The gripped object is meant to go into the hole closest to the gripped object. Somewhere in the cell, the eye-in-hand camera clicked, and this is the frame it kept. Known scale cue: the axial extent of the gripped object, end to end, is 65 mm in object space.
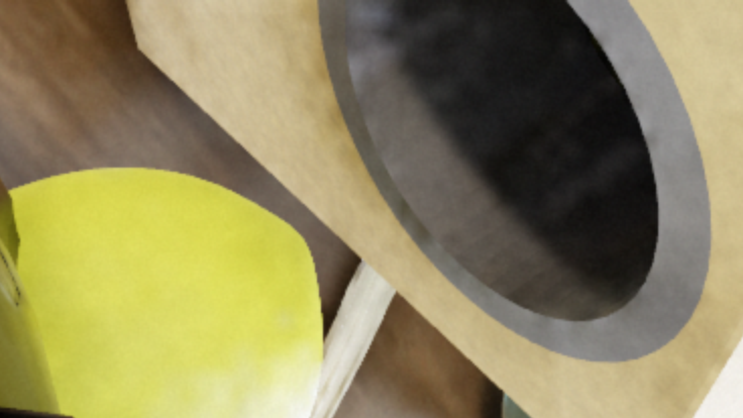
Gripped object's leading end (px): [303, 242]
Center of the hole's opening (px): [478, 135]
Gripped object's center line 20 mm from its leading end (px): [161, 335]
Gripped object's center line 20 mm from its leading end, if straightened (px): [161, 334]
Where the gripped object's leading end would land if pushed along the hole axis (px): [442, 152]
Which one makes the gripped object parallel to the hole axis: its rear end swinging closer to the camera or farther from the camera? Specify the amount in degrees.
1° closer
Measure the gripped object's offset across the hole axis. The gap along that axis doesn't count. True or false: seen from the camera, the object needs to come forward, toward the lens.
True
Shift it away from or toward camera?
Toward
